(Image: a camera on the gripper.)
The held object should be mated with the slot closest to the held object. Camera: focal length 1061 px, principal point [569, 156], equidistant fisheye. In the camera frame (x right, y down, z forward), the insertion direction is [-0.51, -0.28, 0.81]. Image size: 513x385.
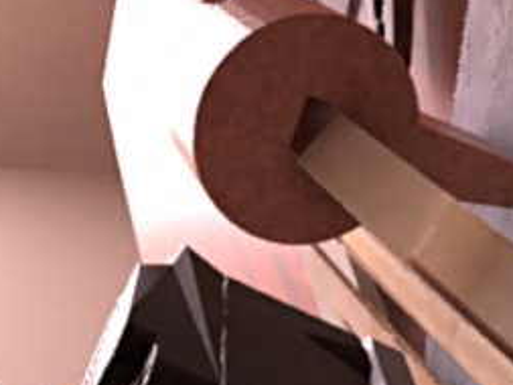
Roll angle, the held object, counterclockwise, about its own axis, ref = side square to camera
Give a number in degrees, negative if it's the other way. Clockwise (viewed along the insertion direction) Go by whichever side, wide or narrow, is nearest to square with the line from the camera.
-4
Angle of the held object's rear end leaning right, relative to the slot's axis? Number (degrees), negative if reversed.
6
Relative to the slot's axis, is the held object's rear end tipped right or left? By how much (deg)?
Right, 6°
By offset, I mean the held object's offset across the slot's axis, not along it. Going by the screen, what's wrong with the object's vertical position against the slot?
It's low
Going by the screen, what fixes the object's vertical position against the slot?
Bring it higher
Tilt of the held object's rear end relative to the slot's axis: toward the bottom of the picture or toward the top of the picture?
Down
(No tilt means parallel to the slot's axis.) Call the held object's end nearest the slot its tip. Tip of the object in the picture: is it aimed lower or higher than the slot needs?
higher
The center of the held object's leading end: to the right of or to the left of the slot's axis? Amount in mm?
Right, 3.3 mm
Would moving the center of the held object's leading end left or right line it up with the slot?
Left
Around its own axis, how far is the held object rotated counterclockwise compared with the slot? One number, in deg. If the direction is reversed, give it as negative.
-28
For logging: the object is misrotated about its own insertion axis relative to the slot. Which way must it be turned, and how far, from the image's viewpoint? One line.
counterclockwise 28 degrees
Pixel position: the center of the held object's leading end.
[324, 142]
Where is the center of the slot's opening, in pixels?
[310, 133]
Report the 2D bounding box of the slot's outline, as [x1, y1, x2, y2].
[285, 95, 332, 169]
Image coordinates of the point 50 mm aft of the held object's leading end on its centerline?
[420, 223]
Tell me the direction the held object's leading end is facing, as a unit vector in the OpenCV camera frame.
[-0.60, -0.36, 0.72]
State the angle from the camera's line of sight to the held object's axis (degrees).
33°
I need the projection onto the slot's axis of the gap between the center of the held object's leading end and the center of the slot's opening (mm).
0.6 mm
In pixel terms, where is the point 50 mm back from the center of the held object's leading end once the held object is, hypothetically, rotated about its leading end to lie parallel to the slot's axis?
[397, 205]
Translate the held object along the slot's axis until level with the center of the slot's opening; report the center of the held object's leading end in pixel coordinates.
[323, 141]
